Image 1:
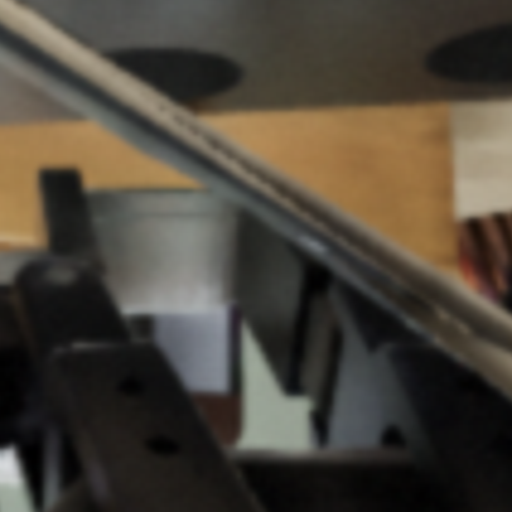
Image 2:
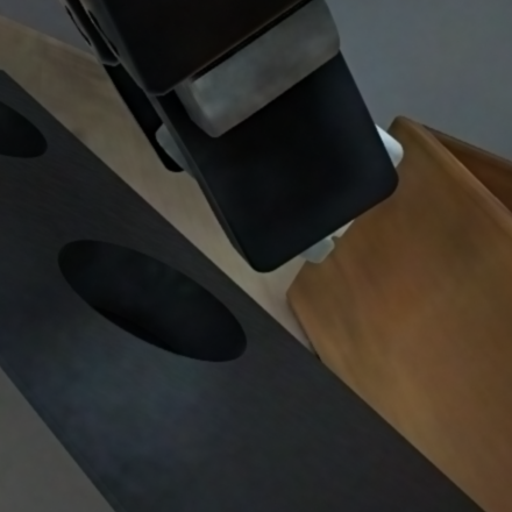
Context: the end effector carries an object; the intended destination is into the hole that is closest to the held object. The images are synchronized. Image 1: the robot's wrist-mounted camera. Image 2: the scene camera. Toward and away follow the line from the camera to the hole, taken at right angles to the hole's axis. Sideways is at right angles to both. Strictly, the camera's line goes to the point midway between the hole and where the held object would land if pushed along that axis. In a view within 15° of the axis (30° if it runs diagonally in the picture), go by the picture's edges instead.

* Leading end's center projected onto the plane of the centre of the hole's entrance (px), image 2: (177, 301)
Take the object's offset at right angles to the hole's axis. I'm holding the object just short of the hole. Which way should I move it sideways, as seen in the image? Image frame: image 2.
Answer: Left.
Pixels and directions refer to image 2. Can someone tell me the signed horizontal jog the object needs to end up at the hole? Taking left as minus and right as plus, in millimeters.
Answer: -3.5 mm
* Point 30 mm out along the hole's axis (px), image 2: (251, 122)
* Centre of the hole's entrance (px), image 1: (149, 78)
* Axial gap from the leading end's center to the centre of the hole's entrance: 18.6 mm
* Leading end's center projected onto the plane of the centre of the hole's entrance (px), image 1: (151, 87)
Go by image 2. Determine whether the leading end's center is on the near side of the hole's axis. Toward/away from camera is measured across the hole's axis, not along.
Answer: No
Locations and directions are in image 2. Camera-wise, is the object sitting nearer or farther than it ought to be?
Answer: farther
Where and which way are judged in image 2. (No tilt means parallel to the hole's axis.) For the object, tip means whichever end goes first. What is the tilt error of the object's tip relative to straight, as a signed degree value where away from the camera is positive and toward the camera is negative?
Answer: -9°
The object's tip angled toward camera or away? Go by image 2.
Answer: toward
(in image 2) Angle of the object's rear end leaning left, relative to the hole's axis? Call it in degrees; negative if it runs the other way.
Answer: -10
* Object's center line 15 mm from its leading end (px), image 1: (149, 276)
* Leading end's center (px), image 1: (150, 190)
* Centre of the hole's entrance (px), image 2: (152, 297)
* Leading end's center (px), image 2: (236, 197)
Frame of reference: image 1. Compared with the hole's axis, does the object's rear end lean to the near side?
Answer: No
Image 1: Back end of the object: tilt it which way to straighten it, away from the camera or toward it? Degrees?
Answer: Toward the camera, 13°
